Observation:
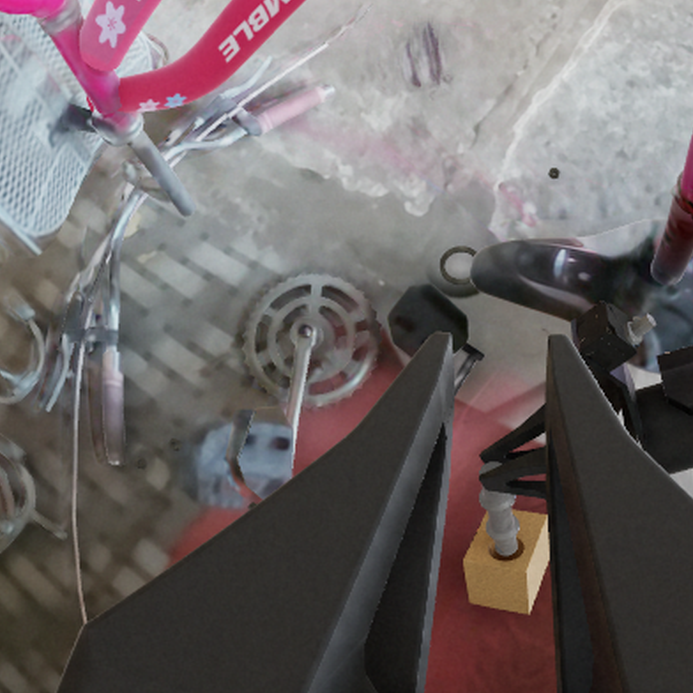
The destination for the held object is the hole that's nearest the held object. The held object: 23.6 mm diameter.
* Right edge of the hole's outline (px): [524, 546]
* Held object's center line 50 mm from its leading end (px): [500, 514]
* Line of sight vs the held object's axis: 28.7°
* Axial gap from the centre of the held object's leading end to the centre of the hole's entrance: 5.7 mm
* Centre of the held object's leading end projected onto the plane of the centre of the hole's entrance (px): [506, 552]
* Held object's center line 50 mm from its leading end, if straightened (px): [502, 502]

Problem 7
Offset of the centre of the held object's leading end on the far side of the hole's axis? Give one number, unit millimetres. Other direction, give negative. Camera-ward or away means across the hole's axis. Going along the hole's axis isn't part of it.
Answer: -4.0

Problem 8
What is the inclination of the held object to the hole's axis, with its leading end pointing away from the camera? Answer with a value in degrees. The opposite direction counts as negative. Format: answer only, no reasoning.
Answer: +12.9

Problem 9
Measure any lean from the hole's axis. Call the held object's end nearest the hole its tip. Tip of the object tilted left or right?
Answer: Right

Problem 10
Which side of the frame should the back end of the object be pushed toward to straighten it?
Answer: Right
